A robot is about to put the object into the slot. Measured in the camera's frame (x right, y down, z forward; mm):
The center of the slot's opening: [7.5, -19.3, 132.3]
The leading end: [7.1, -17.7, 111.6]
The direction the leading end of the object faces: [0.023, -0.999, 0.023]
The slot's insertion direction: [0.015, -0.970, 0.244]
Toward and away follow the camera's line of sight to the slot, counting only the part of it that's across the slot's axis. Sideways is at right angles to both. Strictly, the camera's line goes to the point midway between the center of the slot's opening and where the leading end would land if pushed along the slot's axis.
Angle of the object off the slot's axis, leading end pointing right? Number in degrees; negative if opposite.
1

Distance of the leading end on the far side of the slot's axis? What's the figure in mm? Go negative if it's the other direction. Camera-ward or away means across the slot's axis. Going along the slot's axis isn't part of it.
-19.7

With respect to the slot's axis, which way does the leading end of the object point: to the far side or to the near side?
near side

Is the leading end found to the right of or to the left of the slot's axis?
right
